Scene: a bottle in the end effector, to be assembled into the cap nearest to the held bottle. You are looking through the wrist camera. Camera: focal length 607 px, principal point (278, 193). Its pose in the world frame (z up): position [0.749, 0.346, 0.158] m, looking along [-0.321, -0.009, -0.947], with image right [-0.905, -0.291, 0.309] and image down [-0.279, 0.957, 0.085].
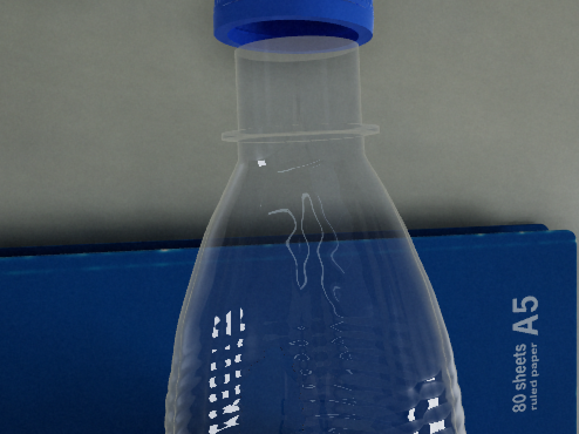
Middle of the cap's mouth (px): (293, 37)
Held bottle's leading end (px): (296, 49)
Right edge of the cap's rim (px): (359, 37)
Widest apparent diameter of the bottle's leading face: 124 px
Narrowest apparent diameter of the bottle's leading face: 25 px
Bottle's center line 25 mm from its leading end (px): (302, 173)
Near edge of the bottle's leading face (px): (297, 36)
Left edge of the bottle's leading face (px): (234, 53)
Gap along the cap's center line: 2 mm
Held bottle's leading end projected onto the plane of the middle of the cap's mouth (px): (296, 40)
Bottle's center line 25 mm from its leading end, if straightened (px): (294, 173)

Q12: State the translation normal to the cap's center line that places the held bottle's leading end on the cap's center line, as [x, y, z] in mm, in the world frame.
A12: [1.5, 0.3, 2.2]

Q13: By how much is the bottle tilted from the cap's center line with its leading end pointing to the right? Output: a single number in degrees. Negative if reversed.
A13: -4

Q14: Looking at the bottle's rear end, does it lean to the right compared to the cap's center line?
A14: Yes

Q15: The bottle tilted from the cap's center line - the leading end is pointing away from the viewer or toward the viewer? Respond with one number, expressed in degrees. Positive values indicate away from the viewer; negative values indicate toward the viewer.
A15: -1

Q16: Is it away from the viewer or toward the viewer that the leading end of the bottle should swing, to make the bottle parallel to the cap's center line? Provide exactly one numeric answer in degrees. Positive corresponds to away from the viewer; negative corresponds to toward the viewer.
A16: 1

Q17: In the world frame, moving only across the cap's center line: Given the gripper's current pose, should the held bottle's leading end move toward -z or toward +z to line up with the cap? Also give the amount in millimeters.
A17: 2 mm +z

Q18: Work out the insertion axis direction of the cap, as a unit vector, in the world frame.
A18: [0.27, -0.96, -0.06]

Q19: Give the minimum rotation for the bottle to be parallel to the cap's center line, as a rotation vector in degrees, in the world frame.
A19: [0, 0, -4]
